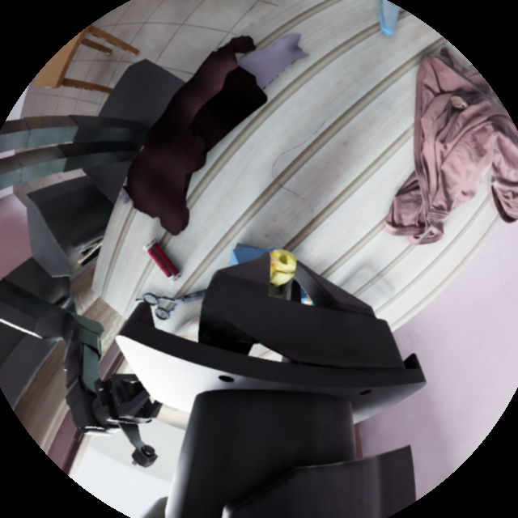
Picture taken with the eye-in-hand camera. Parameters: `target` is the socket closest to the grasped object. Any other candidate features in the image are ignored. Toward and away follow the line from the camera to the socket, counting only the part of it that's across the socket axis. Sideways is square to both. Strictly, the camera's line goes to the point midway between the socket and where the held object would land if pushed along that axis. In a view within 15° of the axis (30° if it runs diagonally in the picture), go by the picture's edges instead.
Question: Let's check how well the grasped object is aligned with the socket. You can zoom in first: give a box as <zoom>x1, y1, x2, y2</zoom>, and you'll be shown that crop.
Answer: <zoom>210, 230, 310, 330</zoom>
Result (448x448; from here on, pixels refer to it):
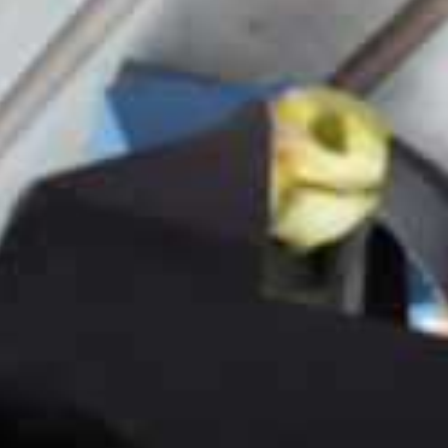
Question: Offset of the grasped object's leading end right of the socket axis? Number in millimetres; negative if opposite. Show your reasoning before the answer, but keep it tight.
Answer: Leading end at [284, 222], socket at [276, 229]
Gap along the axis ≈ 2.7 mm
Pushed straight in, it lands at [278, 232]
Its miss has a component of 3.6 px right
Scale that way ≈ 5.85 px/mm
Offset = 3.6 / 5.85 = 0.6 mm
Answer: 0.6
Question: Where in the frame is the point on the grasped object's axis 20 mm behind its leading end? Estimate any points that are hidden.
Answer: [328, 145]
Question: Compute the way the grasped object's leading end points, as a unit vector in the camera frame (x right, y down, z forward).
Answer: [-0.29, 0.66, 0.70]
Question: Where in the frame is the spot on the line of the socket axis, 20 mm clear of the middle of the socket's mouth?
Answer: [319, 149]
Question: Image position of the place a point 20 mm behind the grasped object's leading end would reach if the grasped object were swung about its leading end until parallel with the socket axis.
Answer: [329, 140]
